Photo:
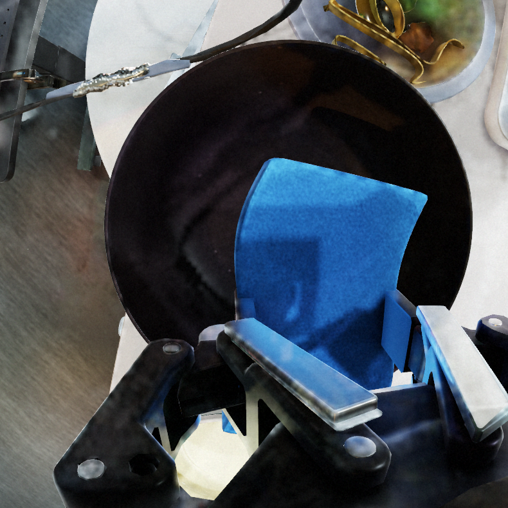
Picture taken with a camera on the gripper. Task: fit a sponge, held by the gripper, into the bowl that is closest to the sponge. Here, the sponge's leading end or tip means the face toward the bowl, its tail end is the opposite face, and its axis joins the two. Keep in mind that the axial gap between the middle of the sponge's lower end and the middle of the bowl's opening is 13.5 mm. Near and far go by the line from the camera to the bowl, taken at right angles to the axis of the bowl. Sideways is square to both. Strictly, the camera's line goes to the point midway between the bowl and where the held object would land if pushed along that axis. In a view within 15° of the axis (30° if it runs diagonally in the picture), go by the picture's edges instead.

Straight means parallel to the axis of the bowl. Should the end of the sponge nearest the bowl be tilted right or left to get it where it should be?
right
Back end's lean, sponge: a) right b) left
a
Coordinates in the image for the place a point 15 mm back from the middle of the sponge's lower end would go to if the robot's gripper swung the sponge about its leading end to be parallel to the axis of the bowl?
[319, 320]
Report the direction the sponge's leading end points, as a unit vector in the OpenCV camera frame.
[-0.07, -0.21, 0.98]
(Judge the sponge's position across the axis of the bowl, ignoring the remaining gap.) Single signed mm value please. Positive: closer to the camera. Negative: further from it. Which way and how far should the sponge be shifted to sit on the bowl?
26
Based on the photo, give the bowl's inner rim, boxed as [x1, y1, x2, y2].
[108, 43, 469, 403]
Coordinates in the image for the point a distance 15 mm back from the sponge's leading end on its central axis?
[321, 319]
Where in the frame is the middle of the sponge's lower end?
[313, 307]
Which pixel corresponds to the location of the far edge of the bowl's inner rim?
[381, 377]
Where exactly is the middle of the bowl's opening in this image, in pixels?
[298, 236]
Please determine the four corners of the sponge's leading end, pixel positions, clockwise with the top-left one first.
[243, 158], [410, 181], [363, 421], [218, 418]
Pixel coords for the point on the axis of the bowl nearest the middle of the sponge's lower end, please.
[303, 242]
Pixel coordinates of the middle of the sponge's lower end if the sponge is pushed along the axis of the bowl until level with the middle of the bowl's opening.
[308, 297]
